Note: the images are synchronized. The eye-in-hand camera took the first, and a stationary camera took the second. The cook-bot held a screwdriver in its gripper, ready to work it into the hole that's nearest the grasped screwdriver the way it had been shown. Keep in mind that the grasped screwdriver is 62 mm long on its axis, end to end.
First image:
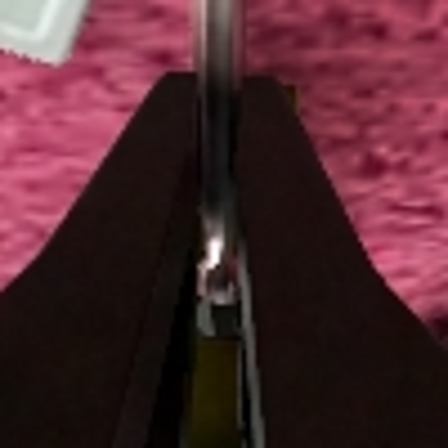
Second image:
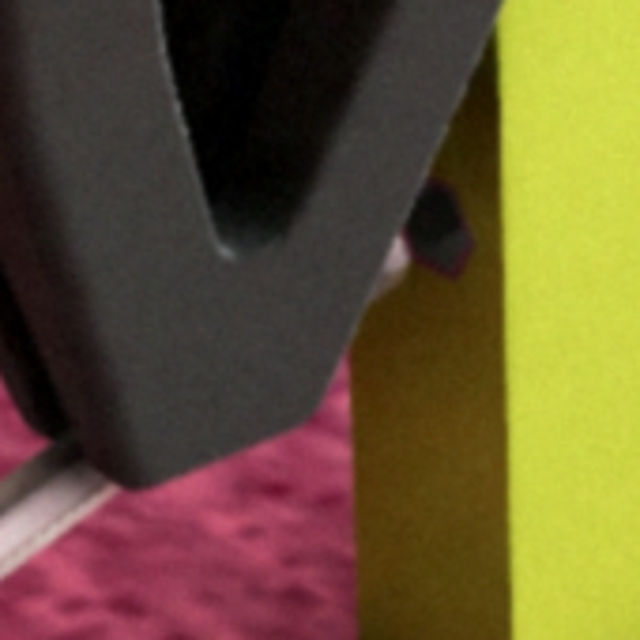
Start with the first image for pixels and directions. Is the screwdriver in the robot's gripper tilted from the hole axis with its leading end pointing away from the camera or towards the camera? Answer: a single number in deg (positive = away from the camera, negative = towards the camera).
-13
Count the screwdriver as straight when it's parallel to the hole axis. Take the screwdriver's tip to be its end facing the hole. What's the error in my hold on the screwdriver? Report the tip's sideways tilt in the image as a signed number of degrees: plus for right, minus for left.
-6°
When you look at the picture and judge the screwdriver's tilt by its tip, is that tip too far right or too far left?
The tip is too far left.
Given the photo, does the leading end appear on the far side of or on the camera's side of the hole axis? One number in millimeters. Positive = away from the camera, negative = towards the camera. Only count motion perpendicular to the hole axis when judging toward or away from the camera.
-0.3
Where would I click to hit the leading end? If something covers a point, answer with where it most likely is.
(220, 294)
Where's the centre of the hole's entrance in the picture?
(222, 314)
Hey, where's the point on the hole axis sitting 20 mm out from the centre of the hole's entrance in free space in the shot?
(200, 167)
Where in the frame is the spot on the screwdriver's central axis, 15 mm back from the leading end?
(218, 158)
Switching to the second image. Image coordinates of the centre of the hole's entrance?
(432, 223)
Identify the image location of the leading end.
(390, 240)
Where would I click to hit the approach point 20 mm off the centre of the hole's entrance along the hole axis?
(182, 356)
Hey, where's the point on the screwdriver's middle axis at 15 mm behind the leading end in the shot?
(197, 384)
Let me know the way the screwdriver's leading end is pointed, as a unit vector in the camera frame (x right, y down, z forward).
[0.76, -0.55, 0.35]
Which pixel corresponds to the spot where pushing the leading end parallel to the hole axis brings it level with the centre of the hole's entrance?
(430, 219)
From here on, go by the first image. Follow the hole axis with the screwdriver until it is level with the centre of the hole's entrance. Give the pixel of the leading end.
(223, 316)
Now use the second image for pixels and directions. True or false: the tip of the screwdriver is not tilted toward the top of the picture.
False
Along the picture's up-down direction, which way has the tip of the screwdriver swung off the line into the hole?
Upward
